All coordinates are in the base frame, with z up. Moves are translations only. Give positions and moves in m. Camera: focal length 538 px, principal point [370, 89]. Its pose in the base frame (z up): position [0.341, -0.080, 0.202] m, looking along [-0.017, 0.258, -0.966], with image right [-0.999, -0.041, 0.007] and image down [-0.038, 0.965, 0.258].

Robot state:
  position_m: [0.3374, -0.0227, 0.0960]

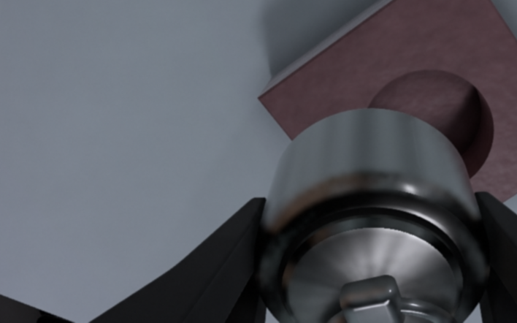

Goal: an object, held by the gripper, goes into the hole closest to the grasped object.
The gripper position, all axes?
[0.3374, -0.0227, 0.0960]
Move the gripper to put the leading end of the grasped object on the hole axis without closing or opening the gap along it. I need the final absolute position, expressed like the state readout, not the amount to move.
[0.3172, -0.0159, 0.0960]
